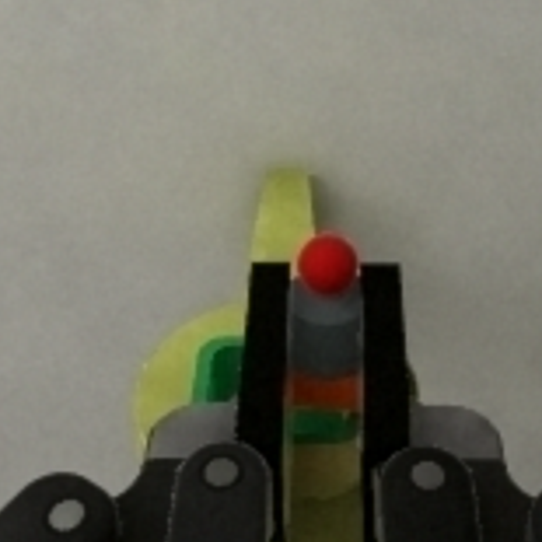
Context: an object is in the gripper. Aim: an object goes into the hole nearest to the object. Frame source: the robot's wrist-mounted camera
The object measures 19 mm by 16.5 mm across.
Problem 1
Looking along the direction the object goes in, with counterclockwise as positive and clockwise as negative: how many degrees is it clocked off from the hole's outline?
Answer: -7°

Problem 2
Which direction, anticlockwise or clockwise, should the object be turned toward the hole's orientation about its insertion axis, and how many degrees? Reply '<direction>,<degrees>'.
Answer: anticlockwise,7

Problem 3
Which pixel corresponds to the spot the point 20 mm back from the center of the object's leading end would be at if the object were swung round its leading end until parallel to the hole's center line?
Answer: [330, 287]

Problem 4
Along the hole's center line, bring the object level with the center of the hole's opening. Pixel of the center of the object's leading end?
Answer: [328, 389]

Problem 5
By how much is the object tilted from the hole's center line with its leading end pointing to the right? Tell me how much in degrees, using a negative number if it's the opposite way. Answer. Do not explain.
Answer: 1

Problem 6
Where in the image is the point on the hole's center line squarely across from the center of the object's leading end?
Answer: [277, 377]

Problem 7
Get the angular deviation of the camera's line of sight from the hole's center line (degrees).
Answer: 47

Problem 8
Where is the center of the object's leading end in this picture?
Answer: [328, 380]

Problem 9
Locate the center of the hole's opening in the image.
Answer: [277, 387]

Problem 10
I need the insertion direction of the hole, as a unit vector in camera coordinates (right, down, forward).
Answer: [0.00, 0.89, 0.46]

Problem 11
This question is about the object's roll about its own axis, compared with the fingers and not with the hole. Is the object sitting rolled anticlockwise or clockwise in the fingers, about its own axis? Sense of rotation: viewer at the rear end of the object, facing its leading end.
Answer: clockwise

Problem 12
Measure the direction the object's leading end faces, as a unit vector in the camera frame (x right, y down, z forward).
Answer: [0.01, 0.86, 0.52]

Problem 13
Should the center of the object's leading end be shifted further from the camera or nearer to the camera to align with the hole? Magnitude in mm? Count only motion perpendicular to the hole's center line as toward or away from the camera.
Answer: 0.7 mm further

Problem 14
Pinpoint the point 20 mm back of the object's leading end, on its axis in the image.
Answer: [328, 292]

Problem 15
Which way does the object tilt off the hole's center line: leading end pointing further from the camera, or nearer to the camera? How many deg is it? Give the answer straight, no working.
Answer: 4° further
